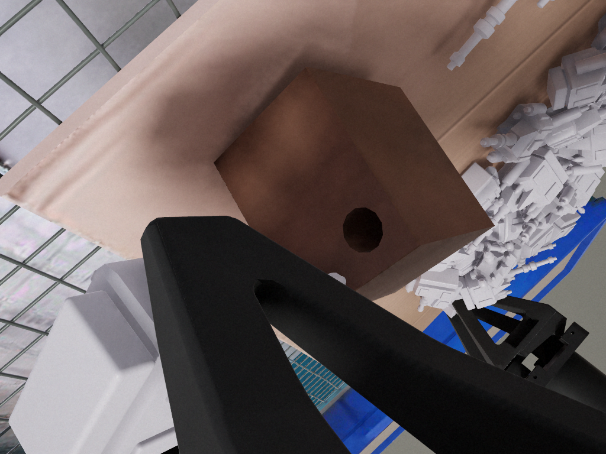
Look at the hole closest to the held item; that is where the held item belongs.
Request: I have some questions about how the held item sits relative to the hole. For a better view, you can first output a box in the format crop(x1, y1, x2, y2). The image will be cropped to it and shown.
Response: crop(260, 180, 470, 390)
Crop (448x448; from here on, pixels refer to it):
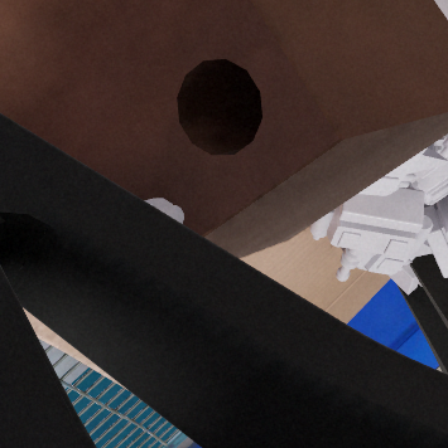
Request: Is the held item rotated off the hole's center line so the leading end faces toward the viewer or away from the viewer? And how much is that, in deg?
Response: toward, 1 deg
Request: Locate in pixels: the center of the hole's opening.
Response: (218, 107)
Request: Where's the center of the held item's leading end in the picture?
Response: (174, 215)
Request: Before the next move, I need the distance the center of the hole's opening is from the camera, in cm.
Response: 13.6 cm
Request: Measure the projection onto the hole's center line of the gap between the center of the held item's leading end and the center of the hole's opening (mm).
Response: 10.7 mm
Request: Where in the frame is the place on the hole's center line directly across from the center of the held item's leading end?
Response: (164, 117)
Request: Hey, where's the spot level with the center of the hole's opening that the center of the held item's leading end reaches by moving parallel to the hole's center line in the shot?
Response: (228, 199)
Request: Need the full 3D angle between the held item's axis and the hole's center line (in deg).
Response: 1 deg
